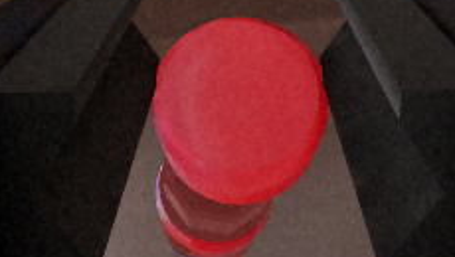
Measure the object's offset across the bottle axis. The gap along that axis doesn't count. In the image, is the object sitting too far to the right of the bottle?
Yes
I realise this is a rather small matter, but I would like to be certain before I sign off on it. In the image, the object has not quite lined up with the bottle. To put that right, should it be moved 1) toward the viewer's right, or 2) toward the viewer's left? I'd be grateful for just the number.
2
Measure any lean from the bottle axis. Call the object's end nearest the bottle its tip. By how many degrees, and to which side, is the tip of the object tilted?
4° to the right
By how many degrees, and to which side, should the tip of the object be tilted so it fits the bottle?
4° to the left
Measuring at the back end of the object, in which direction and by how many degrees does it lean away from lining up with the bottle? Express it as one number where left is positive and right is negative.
+4°
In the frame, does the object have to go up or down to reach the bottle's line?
It has to go down in the frame.
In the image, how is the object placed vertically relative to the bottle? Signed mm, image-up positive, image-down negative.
+3.7 mm
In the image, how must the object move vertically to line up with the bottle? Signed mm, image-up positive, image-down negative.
-3.7 mm
